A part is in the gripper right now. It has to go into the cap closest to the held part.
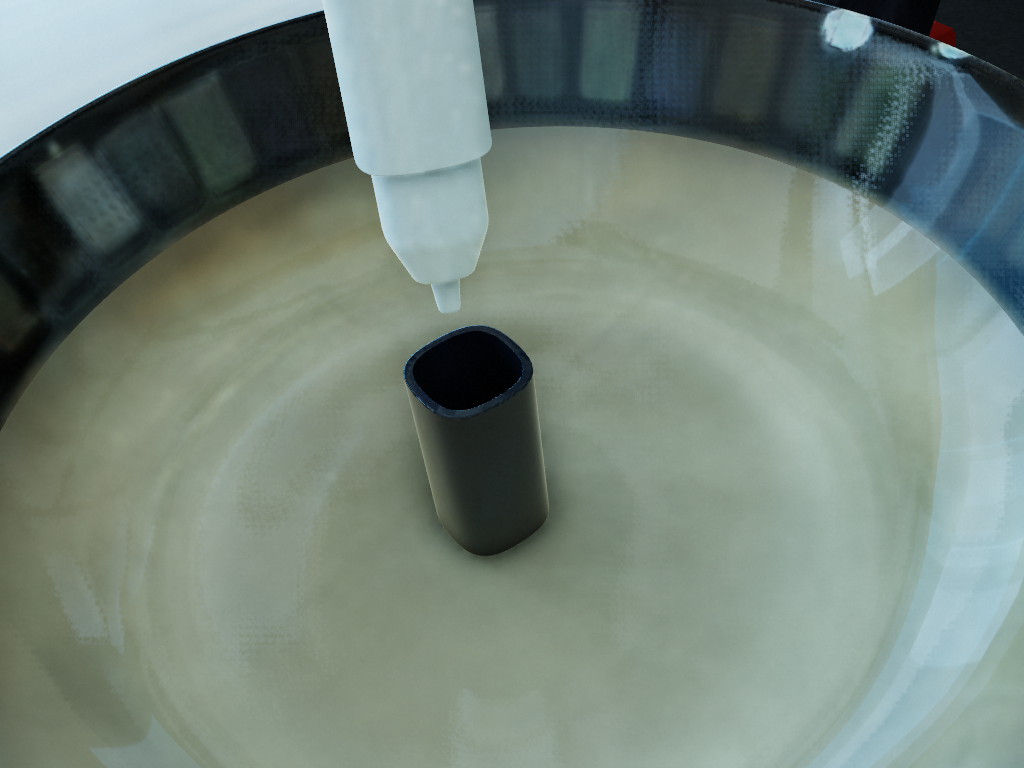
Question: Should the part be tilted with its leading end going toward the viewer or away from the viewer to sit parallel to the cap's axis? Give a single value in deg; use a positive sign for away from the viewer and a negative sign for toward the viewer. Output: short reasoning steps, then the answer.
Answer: Leading end at [450, 311]
30 mm back along its center line: [416, 111]
If it were straight, that would be at [418, 132]
The difference has a component of 25.8 px away from the viewer
At about 4.12 px/mm, that's 25.8 / 4.12 = 6.3 mm
Its tail end leans asin(6.3 / 30) = 12° that way, so its leading end points toward the viewer
=> +12

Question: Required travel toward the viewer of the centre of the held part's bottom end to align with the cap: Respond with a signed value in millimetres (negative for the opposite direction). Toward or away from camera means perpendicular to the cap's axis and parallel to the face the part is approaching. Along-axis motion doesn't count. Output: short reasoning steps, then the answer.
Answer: Leading end at [450, 311], cap at [467, 369]
Gap along the axis ≈ 8.4 mm
Pushed straight in, it lands at [457, 352]
Its miss has a component of 18.6 px away from the viewer
Scale that way ≈ 4.59 px/mm
Offset = 18.6 / 4.59 = 4.1 mm
=> +4.1

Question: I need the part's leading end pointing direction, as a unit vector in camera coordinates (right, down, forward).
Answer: [0.11, 0.83, 0.55]

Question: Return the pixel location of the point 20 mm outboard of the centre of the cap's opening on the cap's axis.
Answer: [450, 265]

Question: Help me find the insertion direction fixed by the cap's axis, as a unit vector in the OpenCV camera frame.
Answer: [0.09, 0.69, 0.72]
